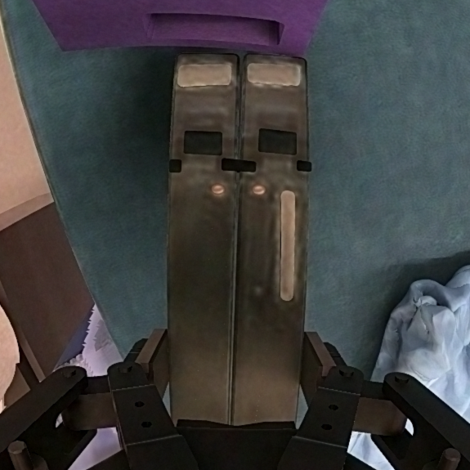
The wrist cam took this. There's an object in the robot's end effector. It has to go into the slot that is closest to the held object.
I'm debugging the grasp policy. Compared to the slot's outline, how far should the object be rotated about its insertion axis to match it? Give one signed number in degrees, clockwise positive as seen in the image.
4°
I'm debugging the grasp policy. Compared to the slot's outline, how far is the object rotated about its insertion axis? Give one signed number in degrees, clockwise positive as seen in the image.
-4°
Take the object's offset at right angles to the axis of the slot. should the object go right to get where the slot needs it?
no
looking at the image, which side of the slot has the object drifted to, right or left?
right
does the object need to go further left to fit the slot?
yes
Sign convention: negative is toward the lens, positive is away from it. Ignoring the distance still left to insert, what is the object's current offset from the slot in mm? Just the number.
14.9
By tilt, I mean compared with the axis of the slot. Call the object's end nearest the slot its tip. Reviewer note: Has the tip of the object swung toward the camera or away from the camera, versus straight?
The tip has swung 8° toward the camera.
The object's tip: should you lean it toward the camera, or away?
away
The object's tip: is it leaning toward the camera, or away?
toward
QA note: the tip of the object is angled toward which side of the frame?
Left
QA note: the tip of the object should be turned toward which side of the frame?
Right
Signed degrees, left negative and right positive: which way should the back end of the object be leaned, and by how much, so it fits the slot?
-3°
